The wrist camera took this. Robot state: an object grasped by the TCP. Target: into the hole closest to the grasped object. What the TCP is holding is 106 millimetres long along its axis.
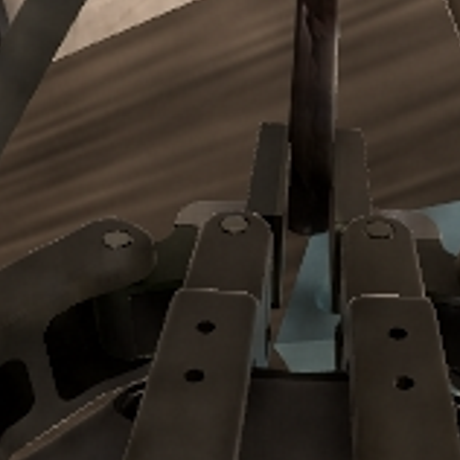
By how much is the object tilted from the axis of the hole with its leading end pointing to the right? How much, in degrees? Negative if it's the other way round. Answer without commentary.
-25
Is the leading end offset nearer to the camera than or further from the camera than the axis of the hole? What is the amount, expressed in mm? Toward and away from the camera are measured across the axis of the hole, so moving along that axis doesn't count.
0.0 mm
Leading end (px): (307, 222)
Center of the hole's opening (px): (344, 287)
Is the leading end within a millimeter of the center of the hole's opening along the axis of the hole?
No
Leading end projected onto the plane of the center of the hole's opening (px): (344, 287)
